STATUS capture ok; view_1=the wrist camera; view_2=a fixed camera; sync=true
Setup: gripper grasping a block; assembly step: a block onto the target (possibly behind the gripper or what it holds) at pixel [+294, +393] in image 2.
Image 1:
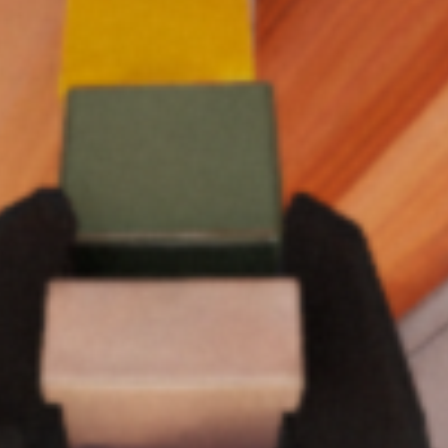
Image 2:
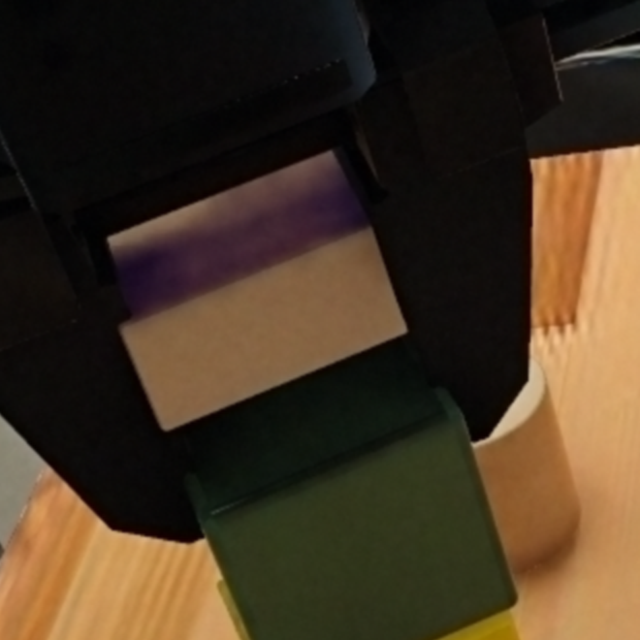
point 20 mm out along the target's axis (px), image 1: (171, 435)
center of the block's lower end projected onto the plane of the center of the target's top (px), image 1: (175, 286)
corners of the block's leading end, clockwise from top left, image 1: (46, 275), (299, 274), (283, 394), (71, 393)
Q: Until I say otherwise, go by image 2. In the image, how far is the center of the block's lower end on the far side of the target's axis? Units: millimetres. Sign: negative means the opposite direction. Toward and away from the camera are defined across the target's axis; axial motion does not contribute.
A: 4.7
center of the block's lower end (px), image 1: (175, 340)
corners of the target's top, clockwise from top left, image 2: (141, 377), (380, 278), (464, 410), (196, 523)
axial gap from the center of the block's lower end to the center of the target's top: 8.5 mm
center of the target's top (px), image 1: (173, 306)
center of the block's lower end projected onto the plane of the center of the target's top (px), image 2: (287, 369)
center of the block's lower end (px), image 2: (265, 310)
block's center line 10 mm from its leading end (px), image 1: (173, 408)
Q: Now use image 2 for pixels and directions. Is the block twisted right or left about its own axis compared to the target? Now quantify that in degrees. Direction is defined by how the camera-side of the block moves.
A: left, 1 degree
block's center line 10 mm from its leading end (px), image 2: (237, 237)
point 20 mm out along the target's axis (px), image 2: (238, 246)
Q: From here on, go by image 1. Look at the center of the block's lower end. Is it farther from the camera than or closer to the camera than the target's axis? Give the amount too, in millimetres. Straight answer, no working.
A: closer, 4.7 mm
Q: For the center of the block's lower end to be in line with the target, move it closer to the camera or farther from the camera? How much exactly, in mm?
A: farther, 4.7 mm
